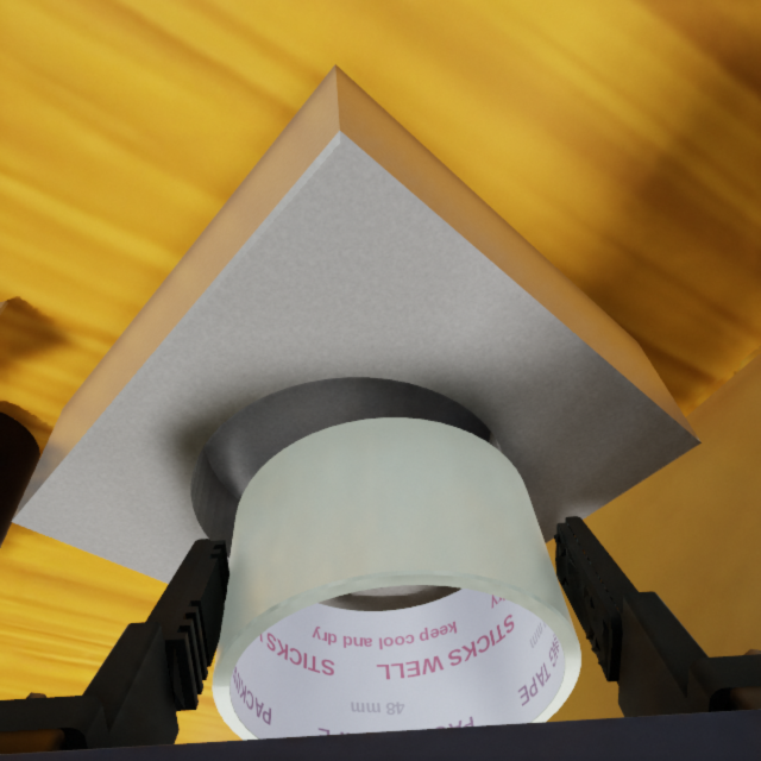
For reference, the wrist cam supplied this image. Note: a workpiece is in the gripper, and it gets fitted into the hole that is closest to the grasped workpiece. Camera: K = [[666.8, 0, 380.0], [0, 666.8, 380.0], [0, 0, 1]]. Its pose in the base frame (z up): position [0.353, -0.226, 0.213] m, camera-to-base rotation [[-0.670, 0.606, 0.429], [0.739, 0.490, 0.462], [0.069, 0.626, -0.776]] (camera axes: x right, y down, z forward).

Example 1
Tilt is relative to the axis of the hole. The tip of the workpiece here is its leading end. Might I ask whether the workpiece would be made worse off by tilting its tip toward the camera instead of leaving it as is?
No

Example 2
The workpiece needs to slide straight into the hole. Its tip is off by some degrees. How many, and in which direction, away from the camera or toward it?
3.0 degrees, away from the camera.

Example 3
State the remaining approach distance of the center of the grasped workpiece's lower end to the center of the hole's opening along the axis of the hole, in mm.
4.7 mm

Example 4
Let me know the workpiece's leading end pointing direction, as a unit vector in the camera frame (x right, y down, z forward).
[-0.07, -0.58, 0.81]

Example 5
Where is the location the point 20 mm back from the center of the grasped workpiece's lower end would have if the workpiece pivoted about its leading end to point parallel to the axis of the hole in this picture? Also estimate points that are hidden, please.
(389, 590)

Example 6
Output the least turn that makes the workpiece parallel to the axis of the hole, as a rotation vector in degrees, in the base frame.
[-2, 2, 0]

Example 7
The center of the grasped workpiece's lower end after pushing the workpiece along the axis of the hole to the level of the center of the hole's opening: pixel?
(382, 517)

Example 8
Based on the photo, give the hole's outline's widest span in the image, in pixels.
316

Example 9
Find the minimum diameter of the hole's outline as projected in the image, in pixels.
213

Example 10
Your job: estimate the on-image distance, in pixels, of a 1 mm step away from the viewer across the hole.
2.3

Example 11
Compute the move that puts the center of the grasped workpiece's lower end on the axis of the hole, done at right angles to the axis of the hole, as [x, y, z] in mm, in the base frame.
[-0.2, -12.1, 0.0]

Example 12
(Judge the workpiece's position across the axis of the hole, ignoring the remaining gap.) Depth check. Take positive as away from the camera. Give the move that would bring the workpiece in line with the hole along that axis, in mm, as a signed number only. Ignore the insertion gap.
-8.6

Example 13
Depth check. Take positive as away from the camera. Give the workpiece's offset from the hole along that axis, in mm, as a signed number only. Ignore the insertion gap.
+8.6

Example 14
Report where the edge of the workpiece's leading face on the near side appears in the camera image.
(378, 416)

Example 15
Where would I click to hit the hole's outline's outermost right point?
(507, 488)

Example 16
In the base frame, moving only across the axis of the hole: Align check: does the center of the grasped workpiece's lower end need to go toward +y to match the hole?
no

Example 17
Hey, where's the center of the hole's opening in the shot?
(351, 499)

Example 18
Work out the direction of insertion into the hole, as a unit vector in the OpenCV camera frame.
[-0.07, -0.63, 0.78]

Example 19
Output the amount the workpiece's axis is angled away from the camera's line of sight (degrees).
48.6

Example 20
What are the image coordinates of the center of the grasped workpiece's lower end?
(384, 530)
